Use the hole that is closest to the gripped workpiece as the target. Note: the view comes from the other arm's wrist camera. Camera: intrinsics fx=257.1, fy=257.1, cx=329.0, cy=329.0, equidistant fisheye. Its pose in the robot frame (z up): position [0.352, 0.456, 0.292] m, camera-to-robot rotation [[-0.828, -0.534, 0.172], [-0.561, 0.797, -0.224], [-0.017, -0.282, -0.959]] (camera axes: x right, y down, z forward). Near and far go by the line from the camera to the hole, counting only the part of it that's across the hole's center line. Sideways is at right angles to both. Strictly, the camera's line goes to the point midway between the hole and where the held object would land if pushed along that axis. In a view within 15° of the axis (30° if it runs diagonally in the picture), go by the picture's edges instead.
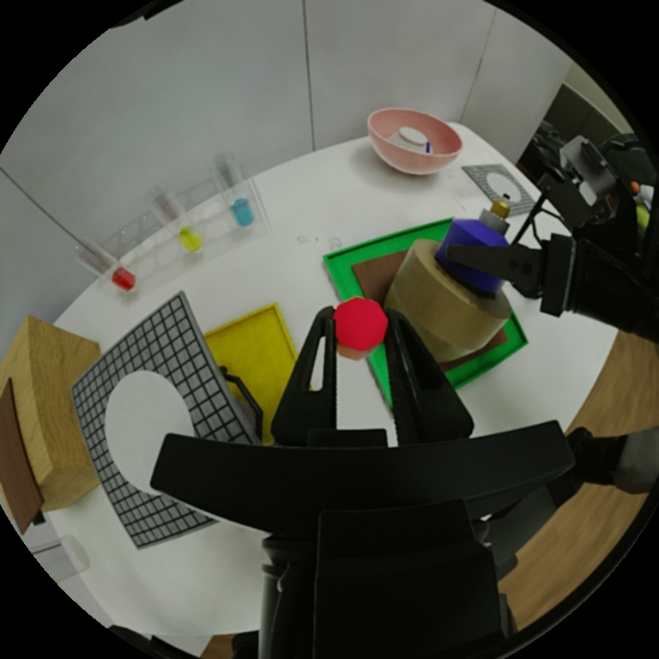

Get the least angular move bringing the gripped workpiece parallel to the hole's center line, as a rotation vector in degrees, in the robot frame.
[-2, -3, -2]
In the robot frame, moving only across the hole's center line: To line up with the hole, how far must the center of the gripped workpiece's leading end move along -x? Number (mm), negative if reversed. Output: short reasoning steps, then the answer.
Move right ≈ 0.6 mm, along [-0.99, 0.14, 0.09]
Move farther from the camera ≈ -0.3 mm, along [-0.17, -0.83, -0.53]
x: 0.6 × -0.99 + -0.3 × -0.17 = -0.5 mm
Answer: 0.5
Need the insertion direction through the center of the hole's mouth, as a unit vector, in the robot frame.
[0.00, 0.54, -0.84]
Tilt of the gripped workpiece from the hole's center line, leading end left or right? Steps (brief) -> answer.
Leading end at (467, 270)
50 mm back along its center line: (494, 221)
If it were straight, that would be at (497, 223)
The difference has a component of 4.0 px left
At about 1.21 px/mm, that's 4.0 / 1.21 = 3.3 mm
Its back end leans asin(3.3 / 50) = 4° that way, so its leading end points right
Answer: right
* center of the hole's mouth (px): (466, 273)
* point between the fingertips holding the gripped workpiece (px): (465, 251)
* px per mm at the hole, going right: 1.1
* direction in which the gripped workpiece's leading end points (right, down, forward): [-0.26, 0.72, 0.64]
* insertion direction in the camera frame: [-0.29, 0.67, 0.69]
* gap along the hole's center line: 3.7 mm
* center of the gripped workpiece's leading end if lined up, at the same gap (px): (468, 270)
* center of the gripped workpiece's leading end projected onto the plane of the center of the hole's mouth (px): (465, 273)
